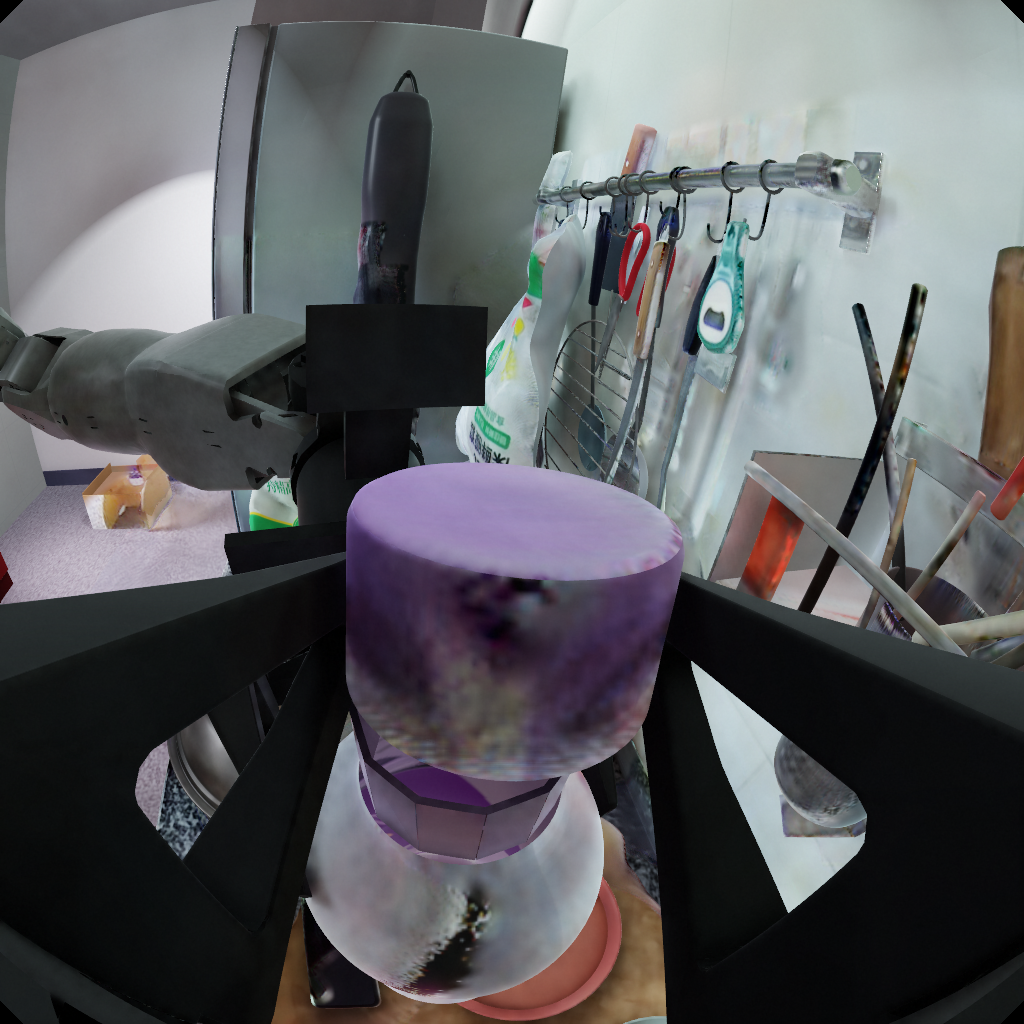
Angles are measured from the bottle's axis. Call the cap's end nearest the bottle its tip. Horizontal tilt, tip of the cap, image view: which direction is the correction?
Left
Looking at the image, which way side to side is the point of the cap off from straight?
Right
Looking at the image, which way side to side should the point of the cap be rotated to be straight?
Left
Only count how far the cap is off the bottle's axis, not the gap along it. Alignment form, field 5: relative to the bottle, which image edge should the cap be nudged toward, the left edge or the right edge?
Left edge
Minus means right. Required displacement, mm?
4 mm
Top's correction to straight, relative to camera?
13° toward the camera.
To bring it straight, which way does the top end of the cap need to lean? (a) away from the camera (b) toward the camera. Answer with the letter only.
b
